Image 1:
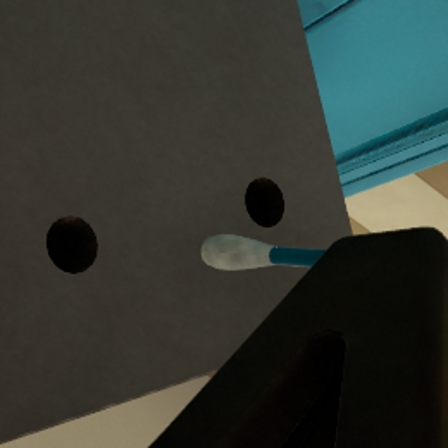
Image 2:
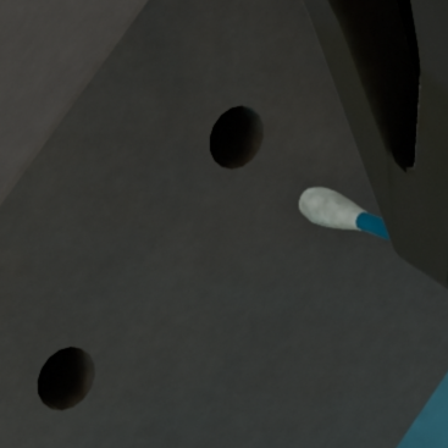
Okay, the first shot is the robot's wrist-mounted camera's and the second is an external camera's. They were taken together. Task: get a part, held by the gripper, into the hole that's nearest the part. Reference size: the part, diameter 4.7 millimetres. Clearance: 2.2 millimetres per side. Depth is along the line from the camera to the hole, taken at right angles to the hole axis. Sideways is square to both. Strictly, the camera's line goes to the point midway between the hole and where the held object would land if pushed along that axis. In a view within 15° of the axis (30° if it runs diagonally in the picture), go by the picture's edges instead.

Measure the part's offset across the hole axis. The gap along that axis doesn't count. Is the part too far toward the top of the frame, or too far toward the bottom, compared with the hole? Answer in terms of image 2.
Too far toward the bottom
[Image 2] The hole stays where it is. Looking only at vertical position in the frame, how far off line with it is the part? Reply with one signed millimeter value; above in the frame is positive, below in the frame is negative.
-3.6 mm
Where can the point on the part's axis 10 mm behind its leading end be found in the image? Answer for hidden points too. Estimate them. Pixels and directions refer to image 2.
(345, 214)
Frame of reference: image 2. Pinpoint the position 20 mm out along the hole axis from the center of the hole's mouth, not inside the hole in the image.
(322, 177)
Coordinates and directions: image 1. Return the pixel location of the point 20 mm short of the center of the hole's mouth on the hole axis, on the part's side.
(141, 225)
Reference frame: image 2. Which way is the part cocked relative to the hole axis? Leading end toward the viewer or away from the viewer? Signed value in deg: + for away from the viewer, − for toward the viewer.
10
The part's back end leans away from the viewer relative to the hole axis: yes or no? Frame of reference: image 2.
no
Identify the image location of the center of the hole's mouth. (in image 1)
(72, 244)
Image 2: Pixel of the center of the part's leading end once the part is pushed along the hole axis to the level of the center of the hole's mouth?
(192, 145)
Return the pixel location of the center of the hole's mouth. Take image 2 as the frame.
(236, 137)
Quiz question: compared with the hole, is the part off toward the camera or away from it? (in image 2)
Toward it
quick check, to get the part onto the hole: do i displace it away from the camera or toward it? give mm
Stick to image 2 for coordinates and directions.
away from the camera, 6.5 mm
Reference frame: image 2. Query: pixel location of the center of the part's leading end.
(307, 200)
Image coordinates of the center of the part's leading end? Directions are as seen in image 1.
(206, 250)
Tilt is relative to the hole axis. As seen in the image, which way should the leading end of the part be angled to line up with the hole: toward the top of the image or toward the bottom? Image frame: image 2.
top
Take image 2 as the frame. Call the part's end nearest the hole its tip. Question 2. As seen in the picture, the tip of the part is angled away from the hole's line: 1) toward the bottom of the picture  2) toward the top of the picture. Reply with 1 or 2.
1
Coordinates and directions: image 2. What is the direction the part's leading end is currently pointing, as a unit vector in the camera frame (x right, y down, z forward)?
[-0.50, -0.15, 0.85]
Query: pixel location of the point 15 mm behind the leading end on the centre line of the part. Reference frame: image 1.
(278, 255)
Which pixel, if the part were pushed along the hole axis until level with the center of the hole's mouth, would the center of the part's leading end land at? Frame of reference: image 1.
(107, 272)
